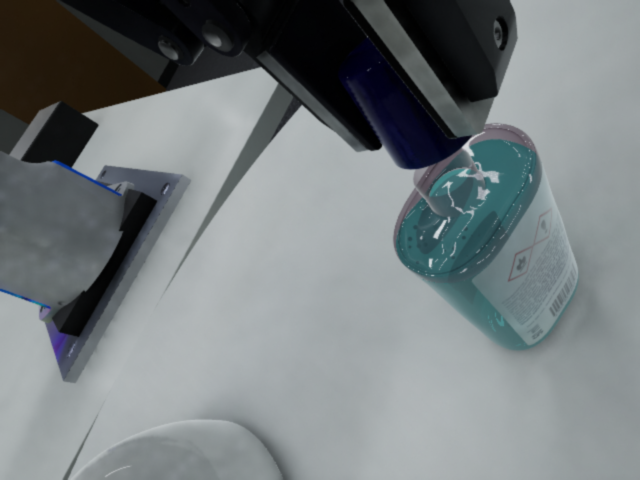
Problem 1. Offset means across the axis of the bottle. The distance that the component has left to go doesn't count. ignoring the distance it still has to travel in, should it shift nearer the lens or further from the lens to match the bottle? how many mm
nearer the lens, 6.0 mm

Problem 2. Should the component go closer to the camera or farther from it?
Closer

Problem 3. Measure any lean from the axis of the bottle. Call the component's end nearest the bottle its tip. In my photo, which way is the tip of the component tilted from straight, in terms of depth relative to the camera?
Toward the camera
